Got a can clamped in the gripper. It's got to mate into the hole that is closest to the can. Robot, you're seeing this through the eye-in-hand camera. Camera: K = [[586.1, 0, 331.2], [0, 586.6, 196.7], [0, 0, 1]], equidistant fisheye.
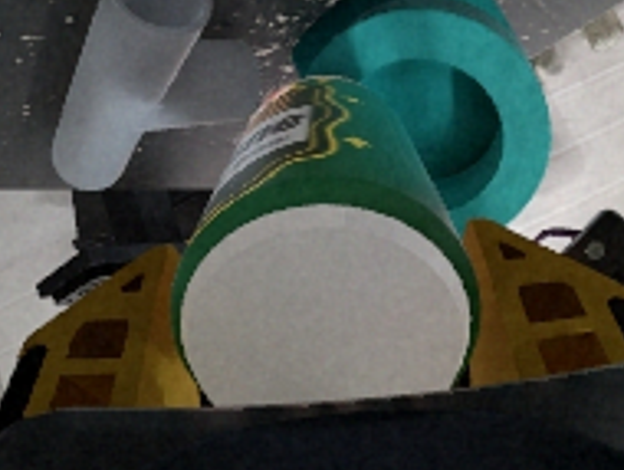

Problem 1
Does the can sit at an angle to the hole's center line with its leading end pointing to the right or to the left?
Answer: left

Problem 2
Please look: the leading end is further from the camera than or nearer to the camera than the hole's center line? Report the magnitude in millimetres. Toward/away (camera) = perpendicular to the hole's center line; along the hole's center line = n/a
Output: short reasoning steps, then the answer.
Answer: Leading end at (325, 148), hole at (419, 140)
Gap along the axis ≈ 7.0 mm
Pushed straight in, it lands at (329, 140)
Its miss has a component of 35.0 px further from the camera
Scale that way ≈ 2.54 px/mm
Offset = 35.0 / 2.54 = 13.8 mm
=> further, 13.8 mm

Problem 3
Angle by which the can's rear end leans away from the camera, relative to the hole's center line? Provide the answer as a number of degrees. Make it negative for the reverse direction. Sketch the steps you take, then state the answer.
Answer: If it were straight, the can would be seen about 26° from end-on
It's seen about 16° from end-on
Its rear end leans 26 - 16 = 10° nearer to the camera, so its leading end points further from the camera
=> -10

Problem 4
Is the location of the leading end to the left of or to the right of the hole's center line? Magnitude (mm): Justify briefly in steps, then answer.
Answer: Leading end at (325, 148), hole at (419, 140)
Gap along the axis ≈ 7.0 mm
Pushed straight in, it lands at (329, 140)
Its miss has a component of 83.3 px to the left
Scale that way ≈ 2.76 px/mm
Offset = 83.3 / 2.76 = 30.2 mm
=> left, 30.2 mm

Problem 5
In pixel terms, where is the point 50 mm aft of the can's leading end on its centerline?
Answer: (325, 198)

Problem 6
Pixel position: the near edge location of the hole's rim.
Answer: (453, 65)

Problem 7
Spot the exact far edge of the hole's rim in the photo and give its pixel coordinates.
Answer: (388, 208)

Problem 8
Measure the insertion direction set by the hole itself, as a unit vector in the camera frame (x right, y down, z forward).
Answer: [0.22, -0.45, 0.87]

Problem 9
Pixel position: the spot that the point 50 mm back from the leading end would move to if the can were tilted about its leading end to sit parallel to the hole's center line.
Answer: (285, 214)
